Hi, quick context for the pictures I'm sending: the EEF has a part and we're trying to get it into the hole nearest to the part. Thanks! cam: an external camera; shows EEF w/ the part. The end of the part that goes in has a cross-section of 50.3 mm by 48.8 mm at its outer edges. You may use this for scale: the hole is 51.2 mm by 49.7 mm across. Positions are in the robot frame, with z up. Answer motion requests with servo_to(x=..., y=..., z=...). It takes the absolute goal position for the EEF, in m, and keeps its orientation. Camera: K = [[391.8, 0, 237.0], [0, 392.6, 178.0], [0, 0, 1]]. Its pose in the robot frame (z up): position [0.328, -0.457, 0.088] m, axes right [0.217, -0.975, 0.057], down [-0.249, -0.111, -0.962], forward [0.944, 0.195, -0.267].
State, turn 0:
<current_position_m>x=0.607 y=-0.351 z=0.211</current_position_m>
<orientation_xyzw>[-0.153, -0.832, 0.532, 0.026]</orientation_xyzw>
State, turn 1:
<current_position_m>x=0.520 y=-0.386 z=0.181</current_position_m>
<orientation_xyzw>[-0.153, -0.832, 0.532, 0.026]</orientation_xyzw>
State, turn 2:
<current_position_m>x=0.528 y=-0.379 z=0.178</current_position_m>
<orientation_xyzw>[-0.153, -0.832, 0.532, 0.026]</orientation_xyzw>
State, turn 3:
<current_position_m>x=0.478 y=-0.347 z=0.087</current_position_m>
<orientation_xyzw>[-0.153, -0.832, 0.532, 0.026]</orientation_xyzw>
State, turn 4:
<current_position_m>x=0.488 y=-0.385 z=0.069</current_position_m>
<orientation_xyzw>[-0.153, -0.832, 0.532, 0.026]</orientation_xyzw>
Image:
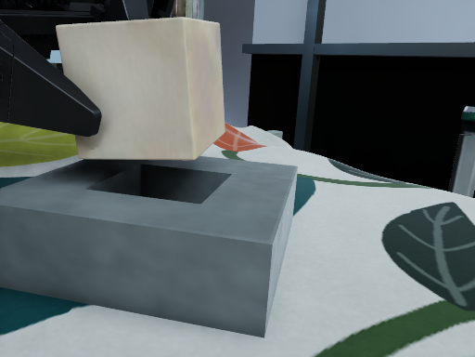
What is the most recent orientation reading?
[-0.153, -0.832, 0.532, 0.026]

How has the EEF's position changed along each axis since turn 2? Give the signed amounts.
x=-0.040 y=-0.006 z=-0.109
